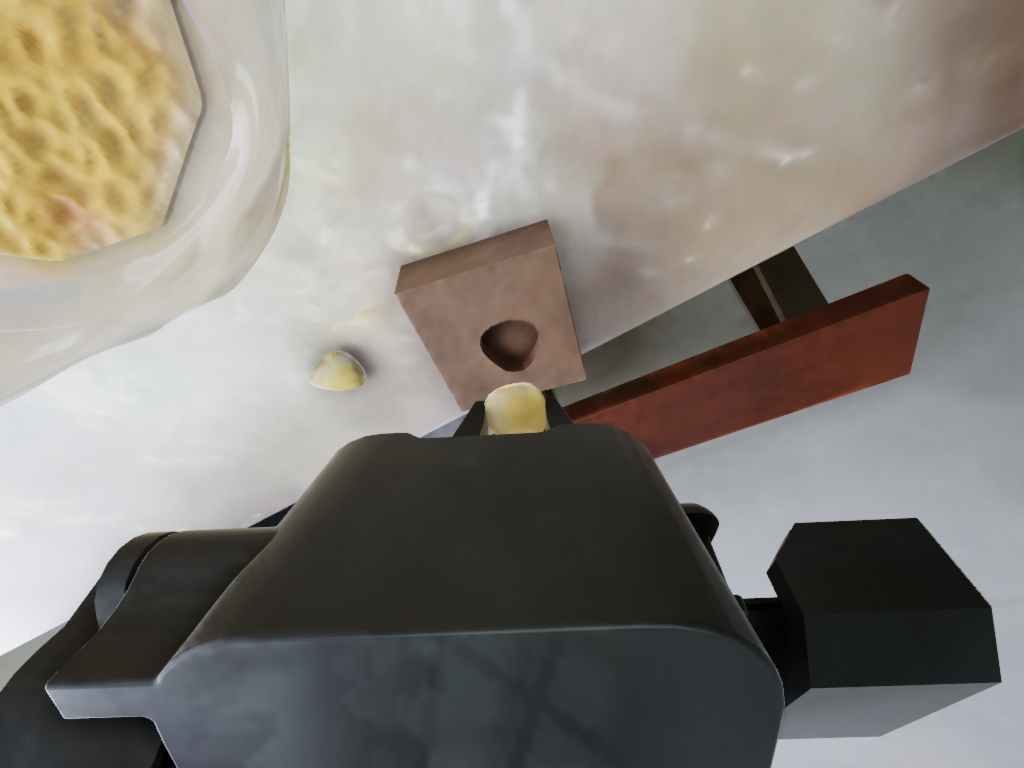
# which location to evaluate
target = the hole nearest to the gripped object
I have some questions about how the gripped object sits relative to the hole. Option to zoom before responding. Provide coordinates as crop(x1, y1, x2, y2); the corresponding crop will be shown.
crop(410, 280, 620, 490)
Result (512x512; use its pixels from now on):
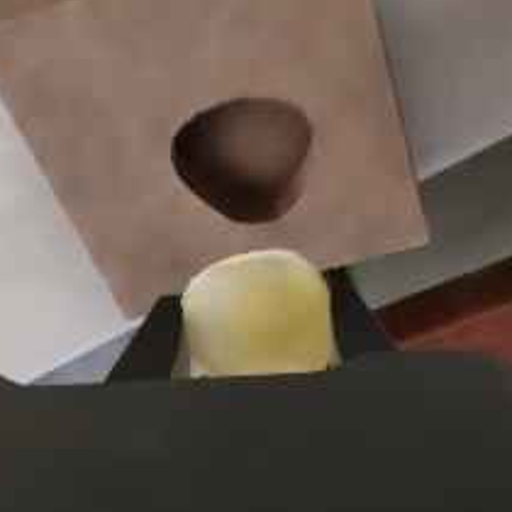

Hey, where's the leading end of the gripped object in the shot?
[264, 312]

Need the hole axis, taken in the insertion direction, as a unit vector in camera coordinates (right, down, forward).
[-0.07, -0.69, 0.72]

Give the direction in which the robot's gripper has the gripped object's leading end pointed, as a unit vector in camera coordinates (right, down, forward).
[-0.01, -0.52, 0.85]

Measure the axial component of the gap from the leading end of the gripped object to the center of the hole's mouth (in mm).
32.7 mm

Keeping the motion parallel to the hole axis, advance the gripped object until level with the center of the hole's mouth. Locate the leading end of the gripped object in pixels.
[249, 185]

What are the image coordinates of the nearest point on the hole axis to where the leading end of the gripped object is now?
[264, 290]

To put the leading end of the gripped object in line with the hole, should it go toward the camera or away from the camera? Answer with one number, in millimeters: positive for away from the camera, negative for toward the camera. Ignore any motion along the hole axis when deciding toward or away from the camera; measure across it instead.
-5.2

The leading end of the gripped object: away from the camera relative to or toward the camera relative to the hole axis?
away

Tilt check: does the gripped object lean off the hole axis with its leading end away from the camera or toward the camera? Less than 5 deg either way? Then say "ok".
away

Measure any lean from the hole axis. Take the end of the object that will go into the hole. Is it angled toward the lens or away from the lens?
Away from the lens
